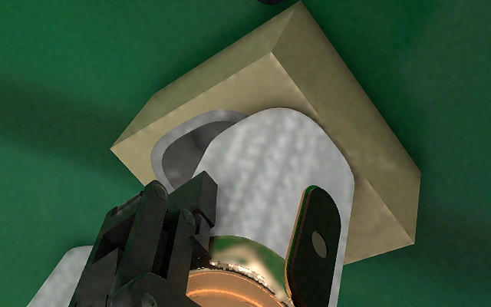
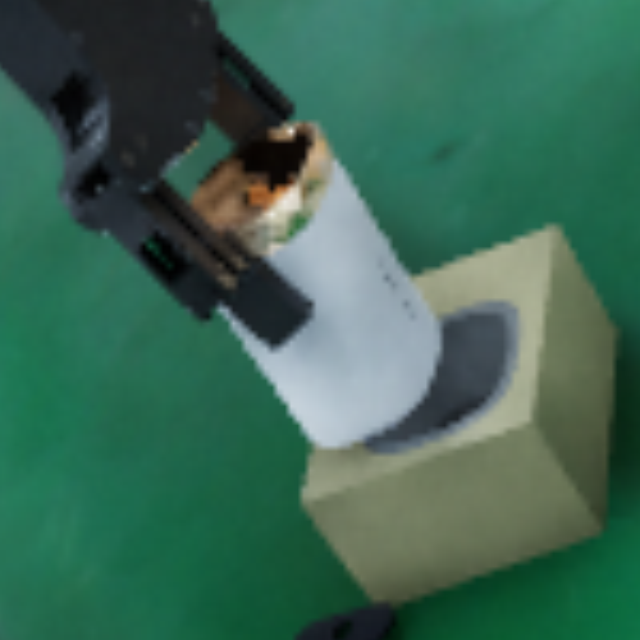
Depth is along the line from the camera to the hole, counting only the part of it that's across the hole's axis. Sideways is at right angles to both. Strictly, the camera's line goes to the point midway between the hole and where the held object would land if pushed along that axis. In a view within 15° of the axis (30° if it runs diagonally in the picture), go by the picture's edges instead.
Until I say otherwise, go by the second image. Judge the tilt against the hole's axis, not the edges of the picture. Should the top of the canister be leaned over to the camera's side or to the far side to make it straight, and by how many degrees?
To the camera's side, 2 degrees.

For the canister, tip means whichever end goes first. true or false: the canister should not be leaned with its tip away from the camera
false

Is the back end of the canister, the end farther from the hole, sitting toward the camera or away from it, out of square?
Away from it

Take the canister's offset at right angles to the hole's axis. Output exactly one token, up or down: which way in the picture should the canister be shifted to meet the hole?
up

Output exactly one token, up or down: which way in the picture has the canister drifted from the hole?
down

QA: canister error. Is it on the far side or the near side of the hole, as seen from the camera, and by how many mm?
Far side, 14.5 mm

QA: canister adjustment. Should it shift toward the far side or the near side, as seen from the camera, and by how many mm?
Near side, 14.5 mm

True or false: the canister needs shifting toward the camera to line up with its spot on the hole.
True

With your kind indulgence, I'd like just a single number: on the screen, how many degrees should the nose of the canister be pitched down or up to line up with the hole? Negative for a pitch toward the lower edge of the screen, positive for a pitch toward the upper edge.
-2°

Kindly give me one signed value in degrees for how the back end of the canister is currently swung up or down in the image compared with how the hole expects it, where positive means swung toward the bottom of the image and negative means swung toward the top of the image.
+2°
